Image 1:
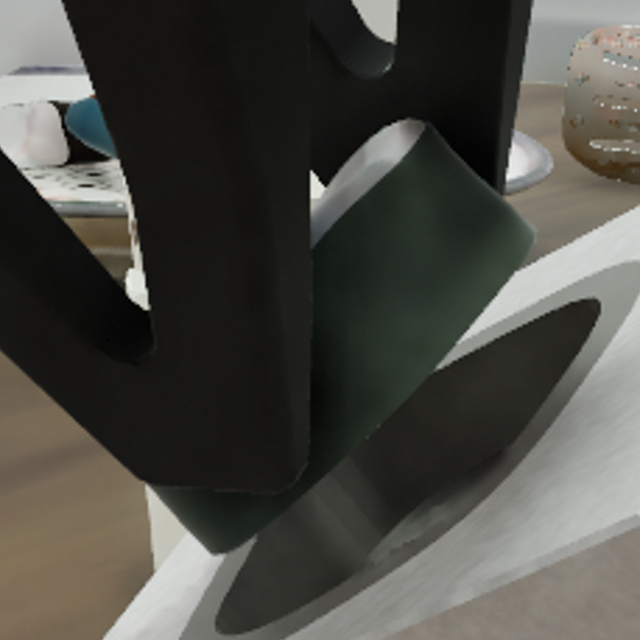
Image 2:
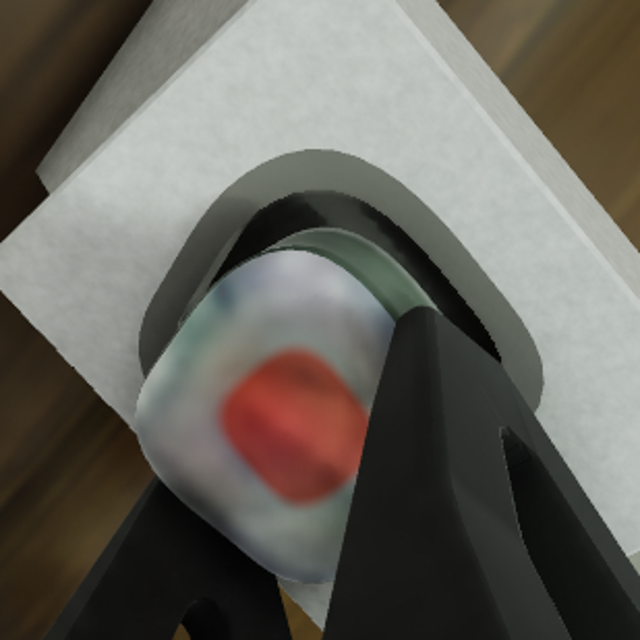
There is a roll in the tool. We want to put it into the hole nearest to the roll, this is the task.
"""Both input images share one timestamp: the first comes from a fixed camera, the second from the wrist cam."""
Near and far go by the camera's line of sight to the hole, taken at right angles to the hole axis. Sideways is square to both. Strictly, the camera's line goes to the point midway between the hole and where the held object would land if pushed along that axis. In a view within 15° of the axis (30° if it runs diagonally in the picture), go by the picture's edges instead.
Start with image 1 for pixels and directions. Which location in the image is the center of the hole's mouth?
(403, 461)

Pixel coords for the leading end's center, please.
(378, 397)

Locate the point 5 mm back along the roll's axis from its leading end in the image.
(336, 354)

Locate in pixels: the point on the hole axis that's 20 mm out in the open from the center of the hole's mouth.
(250, 278)

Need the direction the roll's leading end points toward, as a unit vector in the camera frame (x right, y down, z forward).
[0.70, 0.71, 0.11]

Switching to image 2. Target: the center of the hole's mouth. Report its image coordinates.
(331, 355)

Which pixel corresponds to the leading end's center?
(334, 385)

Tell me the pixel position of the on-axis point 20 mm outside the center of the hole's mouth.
(286, 439)

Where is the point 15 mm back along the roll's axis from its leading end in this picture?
(290, 434)

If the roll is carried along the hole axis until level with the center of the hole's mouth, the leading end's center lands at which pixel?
(345, 363)

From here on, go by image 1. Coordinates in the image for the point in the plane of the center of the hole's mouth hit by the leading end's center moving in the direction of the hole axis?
(421, 449)

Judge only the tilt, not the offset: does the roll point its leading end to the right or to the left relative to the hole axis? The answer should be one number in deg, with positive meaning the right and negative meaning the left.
4.9

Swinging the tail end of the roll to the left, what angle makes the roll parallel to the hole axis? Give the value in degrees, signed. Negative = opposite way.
-4.9

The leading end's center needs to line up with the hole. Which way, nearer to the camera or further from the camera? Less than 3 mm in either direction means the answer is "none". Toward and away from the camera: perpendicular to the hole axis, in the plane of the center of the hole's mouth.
none

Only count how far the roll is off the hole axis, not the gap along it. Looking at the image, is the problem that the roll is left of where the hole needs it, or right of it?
It's right of it.

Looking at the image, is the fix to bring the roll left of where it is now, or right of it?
The fix is to bring it left.

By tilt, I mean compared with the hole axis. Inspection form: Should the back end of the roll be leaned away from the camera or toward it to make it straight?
The back end should be leaned 7.3° toward the camera.

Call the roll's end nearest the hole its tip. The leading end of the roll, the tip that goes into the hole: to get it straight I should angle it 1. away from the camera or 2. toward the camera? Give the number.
1
